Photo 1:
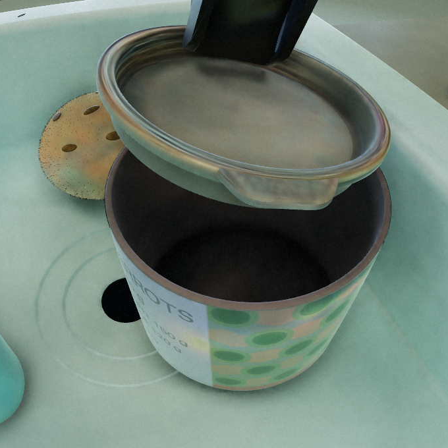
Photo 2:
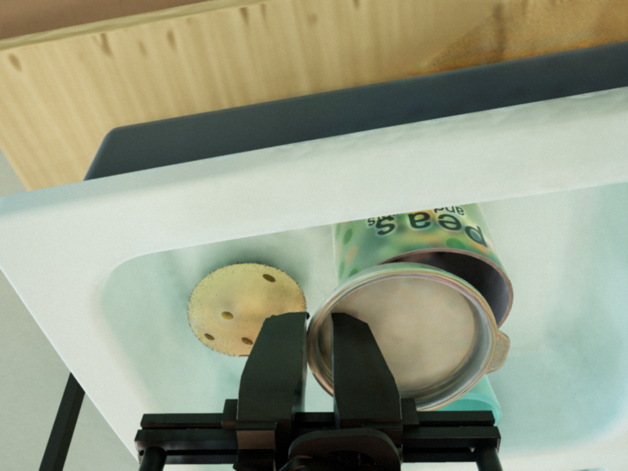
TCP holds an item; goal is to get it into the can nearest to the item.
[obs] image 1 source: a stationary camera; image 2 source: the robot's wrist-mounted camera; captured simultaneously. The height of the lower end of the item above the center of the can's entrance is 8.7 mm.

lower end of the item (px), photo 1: (240, 116)
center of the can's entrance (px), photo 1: (249, 179)
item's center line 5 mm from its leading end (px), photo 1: (245, 97)
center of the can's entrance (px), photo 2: (425, 311)
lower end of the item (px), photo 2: (397, 331)
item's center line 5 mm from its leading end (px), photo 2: (399, 340)
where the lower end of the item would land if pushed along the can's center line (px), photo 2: (394, 312)
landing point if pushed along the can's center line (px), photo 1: (238, 146)

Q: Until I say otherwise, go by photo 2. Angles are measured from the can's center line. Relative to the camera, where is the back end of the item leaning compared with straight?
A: Toward the camera

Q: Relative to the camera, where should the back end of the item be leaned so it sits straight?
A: Away from the camera

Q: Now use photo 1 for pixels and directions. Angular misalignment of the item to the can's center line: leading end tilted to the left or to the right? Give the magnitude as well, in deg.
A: 11° left
